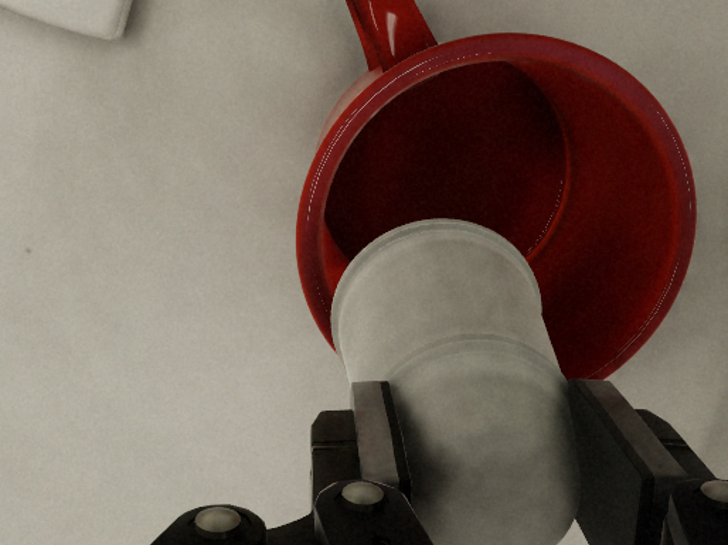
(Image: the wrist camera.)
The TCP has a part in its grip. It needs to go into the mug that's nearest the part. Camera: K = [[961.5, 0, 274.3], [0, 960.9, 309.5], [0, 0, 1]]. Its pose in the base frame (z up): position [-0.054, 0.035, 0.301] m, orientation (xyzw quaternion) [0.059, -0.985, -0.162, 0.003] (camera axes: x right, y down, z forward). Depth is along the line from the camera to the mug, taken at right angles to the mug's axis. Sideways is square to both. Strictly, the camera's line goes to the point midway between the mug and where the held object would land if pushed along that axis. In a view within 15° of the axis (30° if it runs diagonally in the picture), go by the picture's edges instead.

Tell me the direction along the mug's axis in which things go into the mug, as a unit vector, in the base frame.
[0.00, 0.00, -1.00]

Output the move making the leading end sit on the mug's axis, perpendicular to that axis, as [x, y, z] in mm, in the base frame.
[-14.1, -15.2, 0.0]

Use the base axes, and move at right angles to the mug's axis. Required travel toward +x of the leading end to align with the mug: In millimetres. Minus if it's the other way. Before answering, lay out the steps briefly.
Move to the right ≈ 20.6 mm, along [-0.77, -0.64, 0.00]
Move further from the camera ≈ -2.6 mm, along [-0.64, 0.77, 0.00]
x: 20.6 × -0.77 + -2.6 × -0.64 = -14.2 mm
=> -14.2

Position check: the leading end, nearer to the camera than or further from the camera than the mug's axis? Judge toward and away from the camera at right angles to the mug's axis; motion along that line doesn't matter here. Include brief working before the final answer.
Leading end at (434, 315), mug at (497, 240)
Gap along the axis ≈ 14.2 mm
Pushed straight in, it lands at (425, 296)
Its miss has a component of 10.6 px further from the camera
Scale that way ≈ 4.08 px/mm
Offset = 10.6 / 4.08 = 2.6 mm
=> further

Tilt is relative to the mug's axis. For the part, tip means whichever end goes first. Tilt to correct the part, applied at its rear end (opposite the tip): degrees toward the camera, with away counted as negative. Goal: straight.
5°

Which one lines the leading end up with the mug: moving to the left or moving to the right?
right

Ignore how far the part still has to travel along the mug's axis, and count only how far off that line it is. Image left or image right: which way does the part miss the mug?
Image left

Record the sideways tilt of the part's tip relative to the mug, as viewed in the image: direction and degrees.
Right, 3°

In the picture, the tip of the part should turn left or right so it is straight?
left

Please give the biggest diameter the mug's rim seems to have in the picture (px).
368

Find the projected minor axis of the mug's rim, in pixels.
339

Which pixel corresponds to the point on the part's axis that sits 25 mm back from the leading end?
(452, 370)

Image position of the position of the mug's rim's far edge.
(581, 380)

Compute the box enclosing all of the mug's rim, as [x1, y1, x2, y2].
[318, 58, 679, 402]

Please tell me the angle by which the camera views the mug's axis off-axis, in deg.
19

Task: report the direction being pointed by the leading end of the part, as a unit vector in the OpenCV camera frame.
[0.01, -0.42, 0.91]

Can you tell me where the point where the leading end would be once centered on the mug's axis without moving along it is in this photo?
(511, 257)
